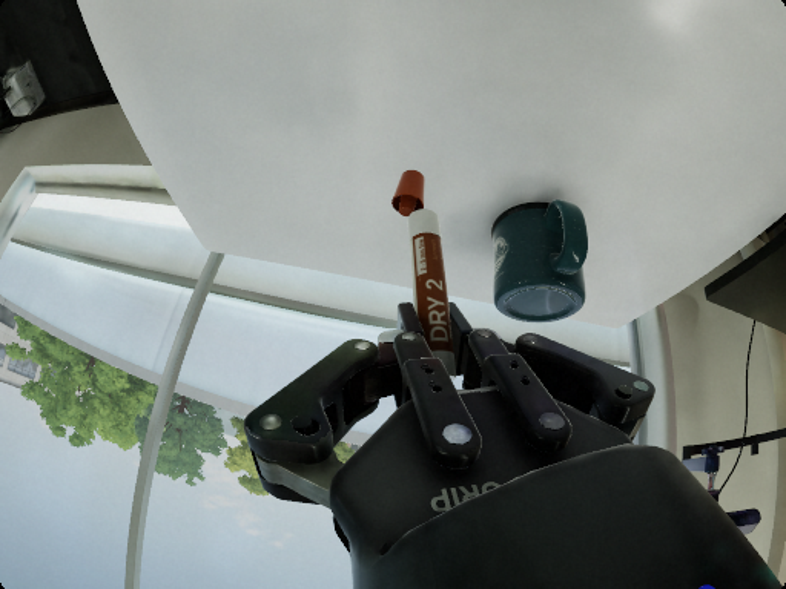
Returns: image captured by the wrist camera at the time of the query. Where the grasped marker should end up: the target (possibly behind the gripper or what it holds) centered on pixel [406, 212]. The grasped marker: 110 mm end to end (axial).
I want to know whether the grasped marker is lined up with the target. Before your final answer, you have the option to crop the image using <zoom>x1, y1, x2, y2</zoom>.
<zoom>340, 150, 500, 310</zoom>
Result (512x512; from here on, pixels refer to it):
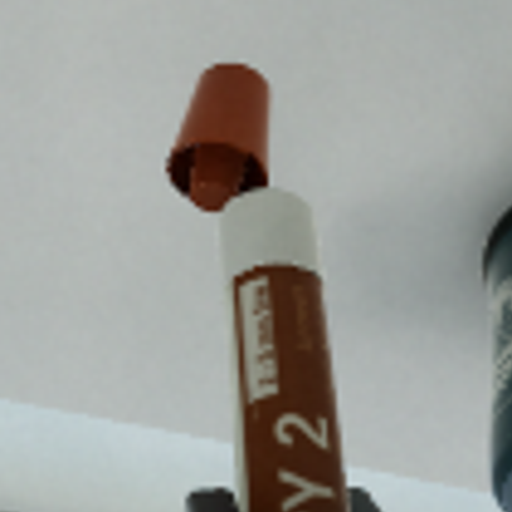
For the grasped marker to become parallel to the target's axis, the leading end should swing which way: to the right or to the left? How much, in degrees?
Right, 11°
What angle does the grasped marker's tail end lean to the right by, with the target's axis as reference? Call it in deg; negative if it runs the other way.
11
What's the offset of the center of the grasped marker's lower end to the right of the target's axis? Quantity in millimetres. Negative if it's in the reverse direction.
10
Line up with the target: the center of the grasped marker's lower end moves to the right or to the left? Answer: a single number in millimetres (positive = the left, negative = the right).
10
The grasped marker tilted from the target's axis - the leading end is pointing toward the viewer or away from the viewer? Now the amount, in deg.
Away, 3°
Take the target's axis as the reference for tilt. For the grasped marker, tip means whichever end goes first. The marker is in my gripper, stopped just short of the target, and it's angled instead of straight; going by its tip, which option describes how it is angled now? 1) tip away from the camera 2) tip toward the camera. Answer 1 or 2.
1
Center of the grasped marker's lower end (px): (265, 219)
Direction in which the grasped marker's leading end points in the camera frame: [-0.03, -0.88, 0.47]
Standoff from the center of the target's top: 2 mm
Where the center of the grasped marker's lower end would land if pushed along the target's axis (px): (267, 210)
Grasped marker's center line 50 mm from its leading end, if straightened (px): (225, 472)
